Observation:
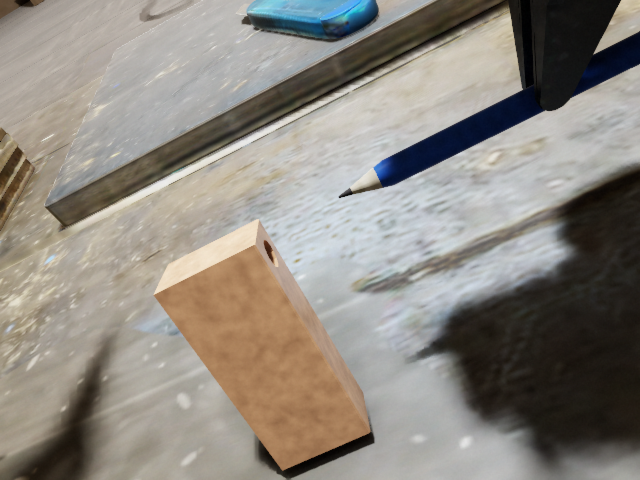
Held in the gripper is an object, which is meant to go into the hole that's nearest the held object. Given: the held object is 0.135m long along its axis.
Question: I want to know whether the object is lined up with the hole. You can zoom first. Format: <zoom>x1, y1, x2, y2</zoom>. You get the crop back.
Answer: <zoom>170, 70, 450, 350</zoom>
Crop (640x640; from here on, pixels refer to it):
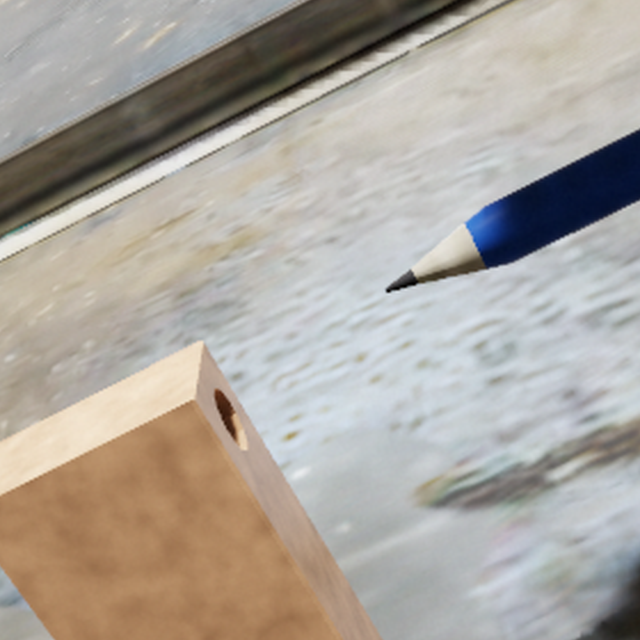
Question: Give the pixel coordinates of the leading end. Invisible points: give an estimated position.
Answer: (385, 291)
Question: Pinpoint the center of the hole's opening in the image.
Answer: (230, 419)
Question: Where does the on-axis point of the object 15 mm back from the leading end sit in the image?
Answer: (498, 235)
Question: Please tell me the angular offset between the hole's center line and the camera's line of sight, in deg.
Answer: 77
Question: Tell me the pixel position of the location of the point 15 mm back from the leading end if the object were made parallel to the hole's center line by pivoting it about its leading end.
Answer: (498, 234)
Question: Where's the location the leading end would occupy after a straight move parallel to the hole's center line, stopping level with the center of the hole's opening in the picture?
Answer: (211, 378)
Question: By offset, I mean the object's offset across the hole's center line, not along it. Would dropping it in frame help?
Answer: Yes
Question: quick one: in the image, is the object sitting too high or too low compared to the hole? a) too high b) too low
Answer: a
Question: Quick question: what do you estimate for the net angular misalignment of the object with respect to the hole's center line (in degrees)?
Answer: 1
